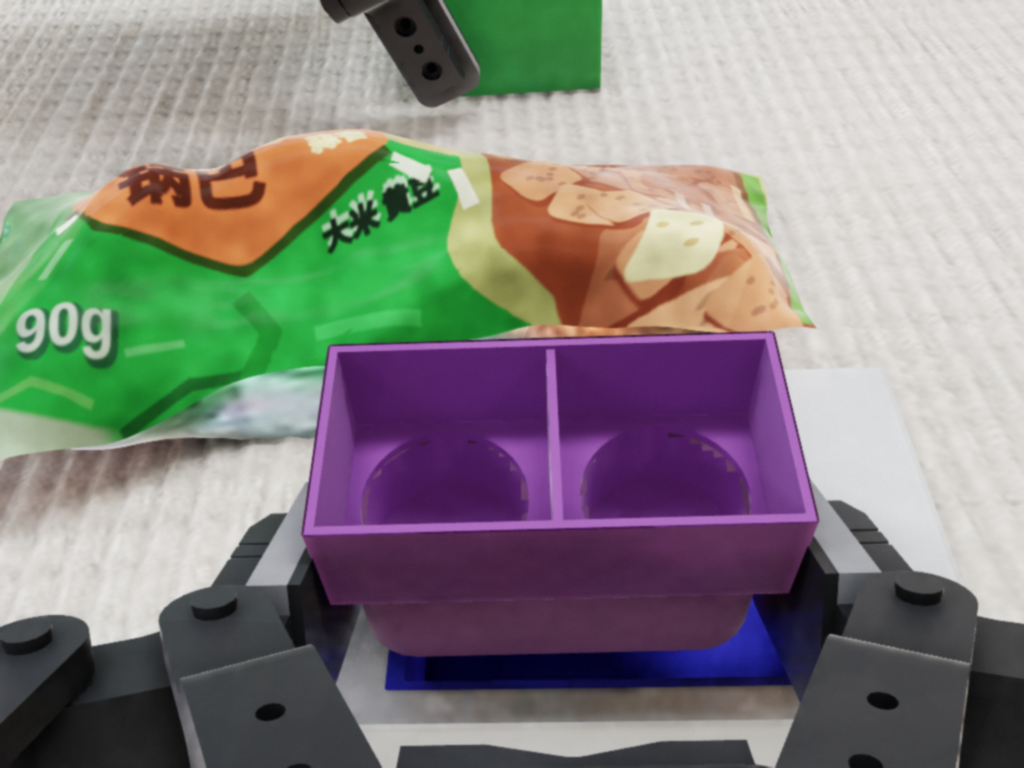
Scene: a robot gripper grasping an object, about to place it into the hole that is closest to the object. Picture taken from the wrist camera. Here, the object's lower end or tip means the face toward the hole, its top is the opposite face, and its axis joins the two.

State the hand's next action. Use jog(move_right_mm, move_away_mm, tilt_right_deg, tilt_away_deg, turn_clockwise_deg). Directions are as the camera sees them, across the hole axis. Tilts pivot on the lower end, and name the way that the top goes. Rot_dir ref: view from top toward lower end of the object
jog(8.5, 0.0, -1, 6, 1)

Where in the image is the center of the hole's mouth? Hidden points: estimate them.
[607, 586]

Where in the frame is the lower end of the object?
[554, 571]

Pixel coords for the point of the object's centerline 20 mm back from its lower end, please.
[554, 504]

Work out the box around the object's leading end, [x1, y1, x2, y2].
[366, 493, 747, 657]

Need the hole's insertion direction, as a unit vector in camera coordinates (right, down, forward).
[0.05, 0.70, 0.71]

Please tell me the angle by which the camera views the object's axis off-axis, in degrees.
28

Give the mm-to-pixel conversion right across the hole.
6.1

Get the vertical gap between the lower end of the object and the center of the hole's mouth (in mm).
4.1

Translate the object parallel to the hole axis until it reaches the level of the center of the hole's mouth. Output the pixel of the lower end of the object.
[555, 585]

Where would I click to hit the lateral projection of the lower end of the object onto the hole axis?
[607, 572]

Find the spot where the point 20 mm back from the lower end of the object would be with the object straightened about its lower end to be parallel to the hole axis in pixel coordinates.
[552, 494]
